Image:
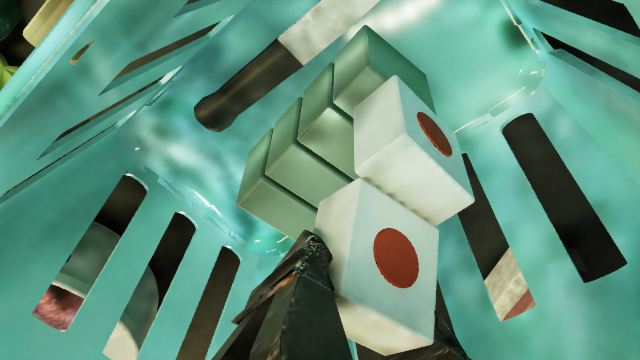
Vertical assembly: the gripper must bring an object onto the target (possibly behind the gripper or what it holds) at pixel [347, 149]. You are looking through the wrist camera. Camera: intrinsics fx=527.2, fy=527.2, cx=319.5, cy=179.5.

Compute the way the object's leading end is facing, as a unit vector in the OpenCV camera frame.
[0.18, -0.78, 0.60]
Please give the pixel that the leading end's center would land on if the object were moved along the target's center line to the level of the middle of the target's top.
[374, 148]
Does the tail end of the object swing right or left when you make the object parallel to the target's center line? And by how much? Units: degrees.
Right, 9°
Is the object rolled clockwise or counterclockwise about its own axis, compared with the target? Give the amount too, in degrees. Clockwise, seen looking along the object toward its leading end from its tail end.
0°
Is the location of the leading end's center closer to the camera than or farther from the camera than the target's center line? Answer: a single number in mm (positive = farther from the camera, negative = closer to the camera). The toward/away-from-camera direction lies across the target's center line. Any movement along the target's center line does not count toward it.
-0.1
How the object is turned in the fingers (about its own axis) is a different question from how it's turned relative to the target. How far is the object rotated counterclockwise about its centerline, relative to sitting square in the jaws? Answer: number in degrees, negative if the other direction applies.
0
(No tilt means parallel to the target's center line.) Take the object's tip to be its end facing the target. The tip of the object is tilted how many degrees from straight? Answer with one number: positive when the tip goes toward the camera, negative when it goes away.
+14°
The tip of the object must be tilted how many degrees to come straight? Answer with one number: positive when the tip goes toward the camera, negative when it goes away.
-14°
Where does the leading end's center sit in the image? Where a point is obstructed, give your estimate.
[379, 214]
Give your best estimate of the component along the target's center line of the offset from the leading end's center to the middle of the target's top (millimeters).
38.6 mm
